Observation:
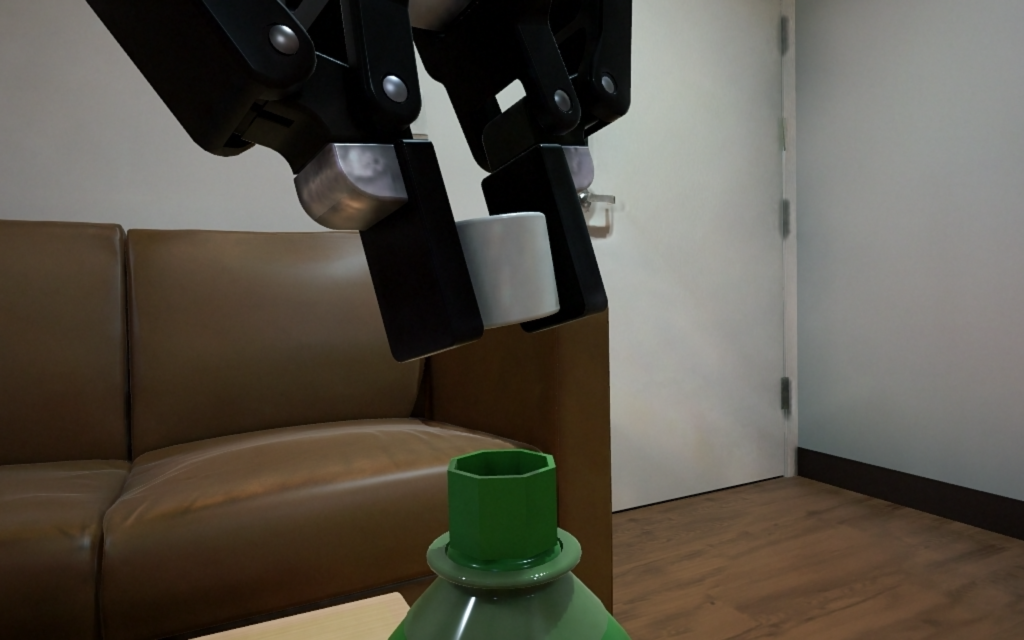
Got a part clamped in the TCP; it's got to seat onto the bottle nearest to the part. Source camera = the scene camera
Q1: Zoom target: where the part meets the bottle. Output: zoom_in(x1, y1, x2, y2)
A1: zoom_in(270, 160, 650, 540)
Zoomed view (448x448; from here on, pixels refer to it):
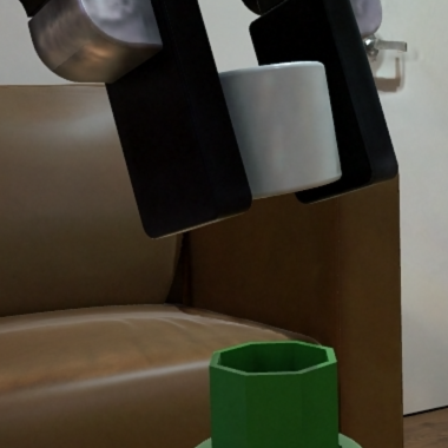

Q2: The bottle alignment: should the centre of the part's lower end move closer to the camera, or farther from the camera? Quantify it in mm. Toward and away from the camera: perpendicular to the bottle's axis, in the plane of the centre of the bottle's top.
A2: 5.4 mm farther

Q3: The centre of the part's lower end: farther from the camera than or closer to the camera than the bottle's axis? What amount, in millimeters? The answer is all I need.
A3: 5.4 mm closer

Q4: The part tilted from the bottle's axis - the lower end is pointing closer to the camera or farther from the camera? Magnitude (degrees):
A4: 1 degree farther

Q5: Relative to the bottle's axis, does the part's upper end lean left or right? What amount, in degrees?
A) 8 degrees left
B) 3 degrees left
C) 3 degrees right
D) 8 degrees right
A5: A

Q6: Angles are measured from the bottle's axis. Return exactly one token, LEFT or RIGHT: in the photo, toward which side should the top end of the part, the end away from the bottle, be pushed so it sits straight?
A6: RIGHT
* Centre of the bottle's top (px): (273, 356)
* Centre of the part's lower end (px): (258, 192)
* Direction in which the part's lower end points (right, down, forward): [0.16, 0.98, 0.07]
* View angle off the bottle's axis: 75 degrees
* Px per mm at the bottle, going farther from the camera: 1.4
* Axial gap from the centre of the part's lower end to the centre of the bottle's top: 30.9 mm
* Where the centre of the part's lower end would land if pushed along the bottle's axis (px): (263, 365)
